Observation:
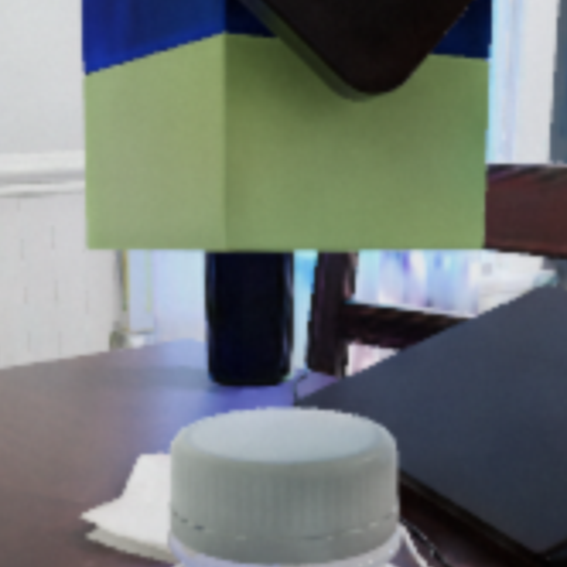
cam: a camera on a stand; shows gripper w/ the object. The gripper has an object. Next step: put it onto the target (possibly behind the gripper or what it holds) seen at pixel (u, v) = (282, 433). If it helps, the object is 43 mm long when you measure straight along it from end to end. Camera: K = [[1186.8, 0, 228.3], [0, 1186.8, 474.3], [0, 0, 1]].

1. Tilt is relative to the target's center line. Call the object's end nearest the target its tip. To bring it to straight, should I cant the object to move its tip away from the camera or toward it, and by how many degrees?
Tip away from the camera, 7.1°
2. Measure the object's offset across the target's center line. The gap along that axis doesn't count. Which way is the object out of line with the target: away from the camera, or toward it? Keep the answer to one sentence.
It is out of line toward the camera.
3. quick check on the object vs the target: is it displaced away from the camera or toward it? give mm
toward the camera, 7.7 mm
